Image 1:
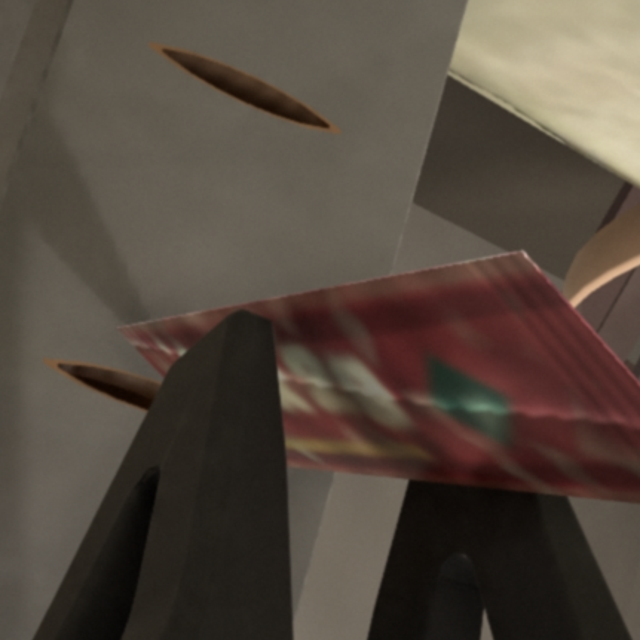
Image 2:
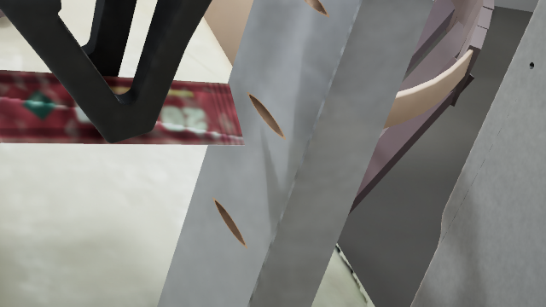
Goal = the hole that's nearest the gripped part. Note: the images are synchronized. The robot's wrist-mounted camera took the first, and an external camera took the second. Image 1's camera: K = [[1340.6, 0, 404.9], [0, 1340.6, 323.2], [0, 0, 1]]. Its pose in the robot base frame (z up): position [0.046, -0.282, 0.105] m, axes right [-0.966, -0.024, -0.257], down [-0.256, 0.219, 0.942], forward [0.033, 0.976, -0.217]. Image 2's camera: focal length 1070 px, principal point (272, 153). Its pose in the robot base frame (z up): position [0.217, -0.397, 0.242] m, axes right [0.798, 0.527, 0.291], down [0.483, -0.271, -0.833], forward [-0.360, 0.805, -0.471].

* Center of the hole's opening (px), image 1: (152, 396)
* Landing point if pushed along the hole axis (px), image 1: (153, 397)
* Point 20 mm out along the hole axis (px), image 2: (212, 113)
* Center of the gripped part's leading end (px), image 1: (182, 396)
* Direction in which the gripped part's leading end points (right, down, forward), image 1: [-0.50, 0.05, 0.87]
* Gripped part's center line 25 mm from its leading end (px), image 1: (263, 395)

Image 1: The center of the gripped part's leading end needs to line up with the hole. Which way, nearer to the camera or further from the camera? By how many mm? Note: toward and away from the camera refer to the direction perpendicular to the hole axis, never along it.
Nearer, 0.1 mm

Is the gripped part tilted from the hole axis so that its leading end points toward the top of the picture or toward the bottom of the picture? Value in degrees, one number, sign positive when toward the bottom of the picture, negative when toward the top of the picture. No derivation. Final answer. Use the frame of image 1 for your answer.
-1

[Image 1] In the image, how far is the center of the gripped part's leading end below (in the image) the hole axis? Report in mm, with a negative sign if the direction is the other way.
0.2
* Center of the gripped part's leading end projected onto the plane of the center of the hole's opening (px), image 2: (265, 114)
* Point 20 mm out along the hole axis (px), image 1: (209, 393)
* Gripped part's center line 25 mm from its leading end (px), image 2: (168, 111)
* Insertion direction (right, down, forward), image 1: [-0.50, 0.06, 0.87]
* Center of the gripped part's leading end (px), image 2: (237, 113)
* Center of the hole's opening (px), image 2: (265, 115)
